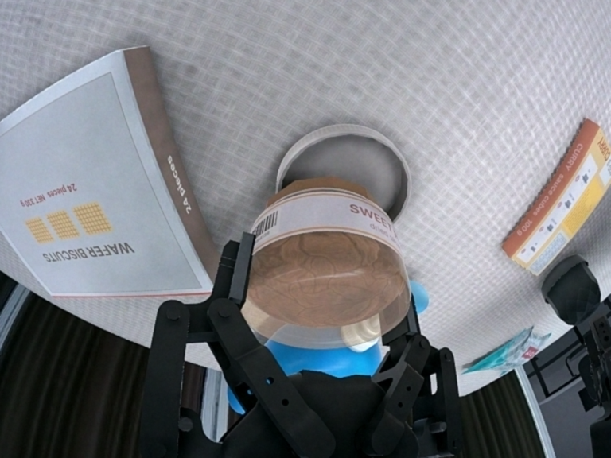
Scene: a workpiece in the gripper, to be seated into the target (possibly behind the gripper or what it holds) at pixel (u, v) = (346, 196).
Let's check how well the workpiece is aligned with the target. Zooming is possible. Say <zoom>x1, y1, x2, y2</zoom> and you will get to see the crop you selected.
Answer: <zoom>160, 20, 450, 310</zoom>
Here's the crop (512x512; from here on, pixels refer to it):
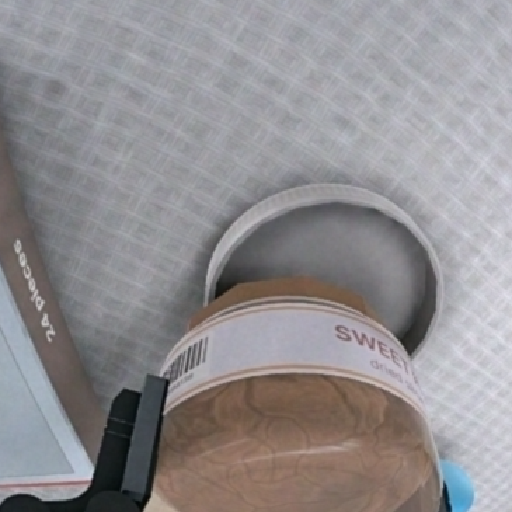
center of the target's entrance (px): [328, 311]
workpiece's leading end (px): [286, 367]
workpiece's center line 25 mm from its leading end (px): [288, 423]
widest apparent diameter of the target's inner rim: 227 px
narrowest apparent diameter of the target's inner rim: 191 px
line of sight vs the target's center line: 34 degrees
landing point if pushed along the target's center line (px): [284, 357]
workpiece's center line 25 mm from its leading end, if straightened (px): [293, 418]
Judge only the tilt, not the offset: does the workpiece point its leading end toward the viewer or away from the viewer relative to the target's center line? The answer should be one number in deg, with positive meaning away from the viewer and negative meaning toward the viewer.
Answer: -5
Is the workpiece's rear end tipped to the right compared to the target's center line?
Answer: no
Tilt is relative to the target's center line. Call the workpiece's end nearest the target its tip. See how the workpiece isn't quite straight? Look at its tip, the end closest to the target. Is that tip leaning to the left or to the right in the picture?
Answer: Right
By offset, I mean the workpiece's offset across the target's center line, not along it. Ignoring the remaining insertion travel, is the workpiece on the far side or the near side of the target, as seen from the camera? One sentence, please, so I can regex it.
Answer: It is on the far side.
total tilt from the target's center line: 6 degrees
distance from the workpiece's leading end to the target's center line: 24 mm
